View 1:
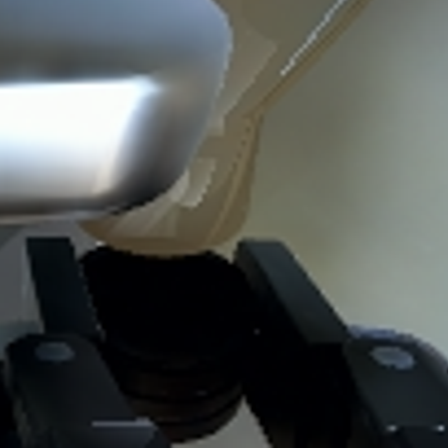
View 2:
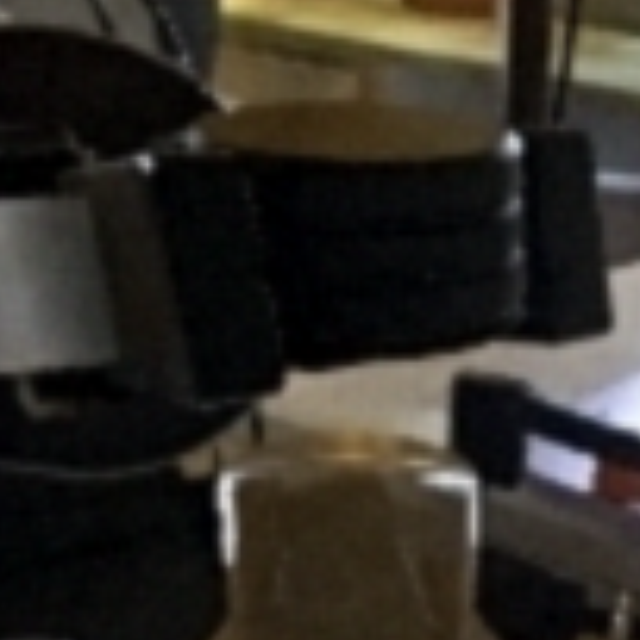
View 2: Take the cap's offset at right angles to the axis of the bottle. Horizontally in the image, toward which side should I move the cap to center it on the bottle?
The left.
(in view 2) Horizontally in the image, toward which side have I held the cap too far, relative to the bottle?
The right.
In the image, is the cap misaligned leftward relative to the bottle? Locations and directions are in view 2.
No
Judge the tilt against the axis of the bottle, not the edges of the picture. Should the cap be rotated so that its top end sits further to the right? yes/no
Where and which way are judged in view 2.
yes
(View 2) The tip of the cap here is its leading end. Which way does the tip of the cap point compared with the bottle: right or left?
Right
